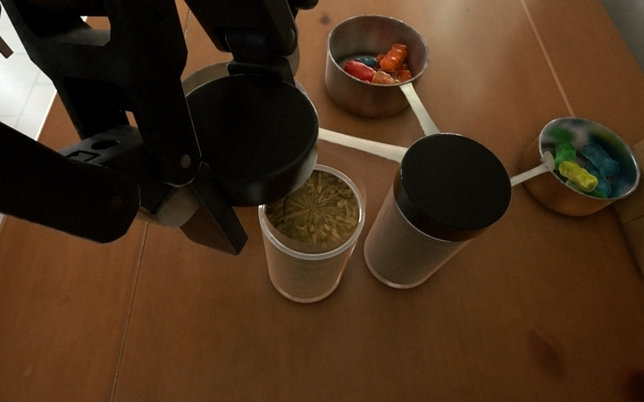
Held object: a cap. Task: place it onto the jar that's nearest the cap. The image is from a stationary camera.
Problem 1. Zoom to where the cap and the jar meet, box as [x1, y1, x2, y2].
[150, 0, 480, 330]
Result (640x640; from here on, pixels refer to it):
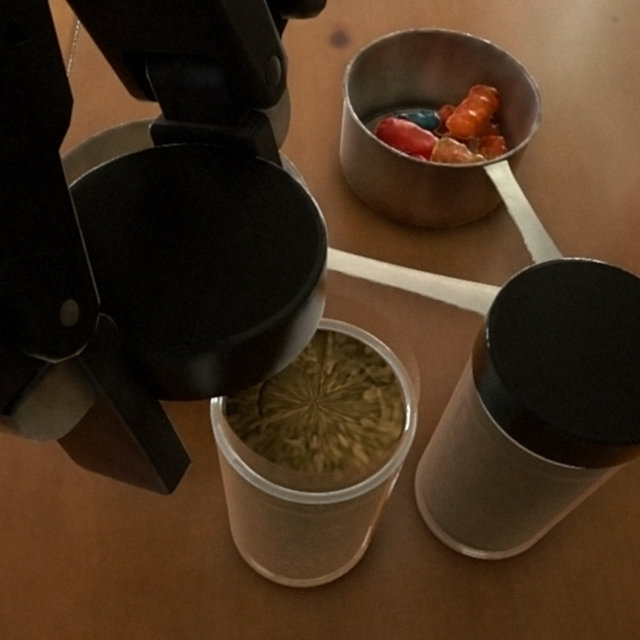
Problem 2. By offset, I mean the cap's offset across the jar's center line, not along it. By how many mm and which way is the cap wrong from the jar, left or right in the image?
22 mm left
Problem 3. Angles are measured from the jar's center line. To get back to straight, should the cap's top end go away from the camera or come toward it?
Toward
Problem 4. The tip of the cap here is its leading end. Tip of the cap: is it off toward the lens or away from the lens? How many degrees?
Toward the lens, 5°
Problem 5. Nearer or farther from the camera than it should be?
farther
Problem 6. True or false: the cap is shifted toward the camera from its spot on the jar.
False
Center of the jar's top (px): (315, 401)
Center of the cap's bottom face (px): (193, 289)
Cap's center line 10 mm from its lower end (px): (185, 247)
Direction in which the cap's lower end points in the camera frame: [-0.05, 0.53, 0.84]
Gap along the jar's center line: 32 mm
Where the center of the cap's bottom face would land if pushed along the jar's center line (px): (208, 379)
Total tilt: 5°
